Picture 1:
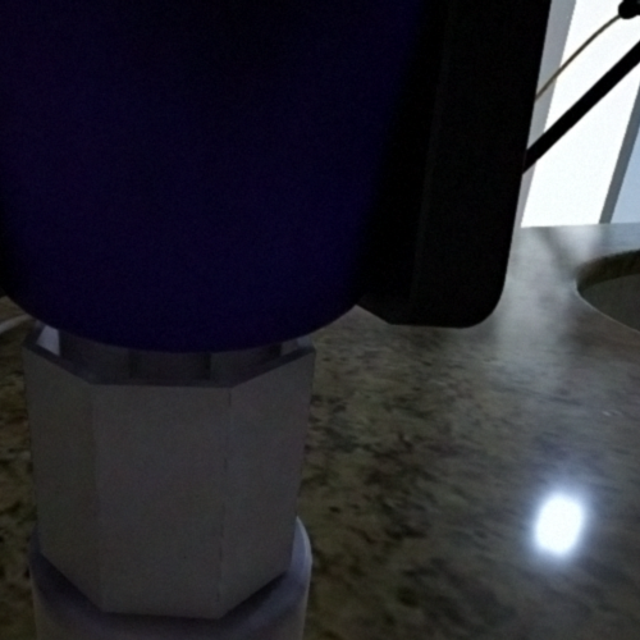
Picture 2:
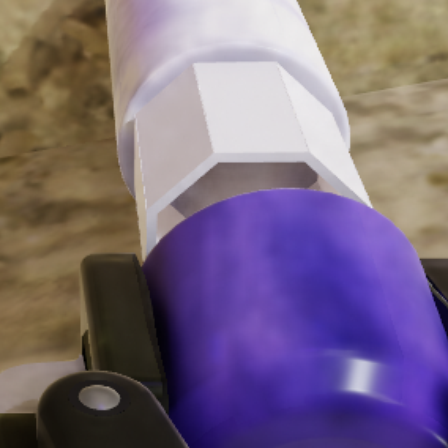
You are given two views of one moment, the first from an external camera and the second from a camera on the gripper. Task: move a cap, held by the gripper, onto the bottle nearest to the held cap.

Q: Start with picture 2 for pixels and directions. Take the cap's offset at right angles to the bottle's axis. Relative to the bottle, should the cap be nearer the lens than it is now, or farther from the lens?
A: Nearer
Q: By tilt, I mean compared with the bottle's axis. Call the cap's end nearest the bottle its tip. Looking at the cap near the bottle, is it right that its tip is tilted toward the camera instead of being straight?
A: Yes
